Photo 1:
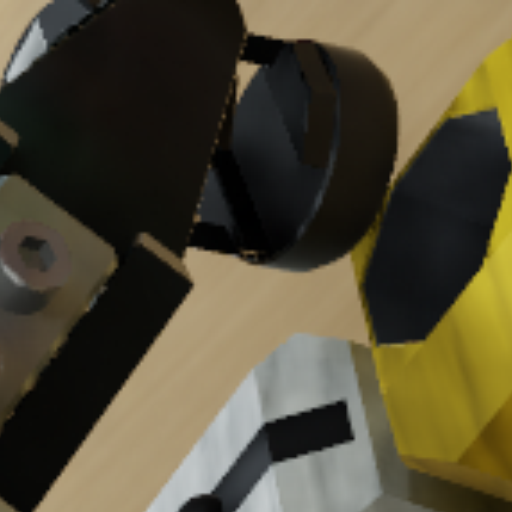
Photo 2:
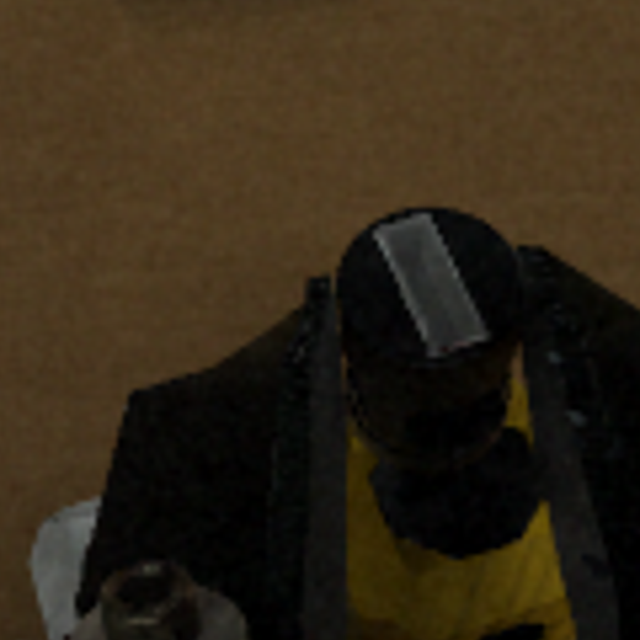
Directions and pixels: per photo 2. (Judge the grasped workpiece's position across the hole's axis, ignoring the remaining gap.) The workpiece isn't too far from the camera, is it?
Yes, it is.
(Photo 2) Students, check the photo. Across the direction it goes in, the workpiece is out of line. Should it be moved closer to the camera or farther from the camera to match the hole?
Closer
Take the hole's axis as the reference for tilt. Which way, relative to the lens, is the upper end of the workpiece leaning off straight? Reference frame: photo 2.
Toward the lens
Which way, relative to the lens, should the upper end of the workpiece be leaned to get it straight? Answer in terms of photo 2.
Away from the lens
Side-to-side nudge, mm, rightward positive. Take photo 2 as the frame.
3.8 mm
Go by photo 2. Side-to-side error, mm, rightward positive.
-3.8 mm
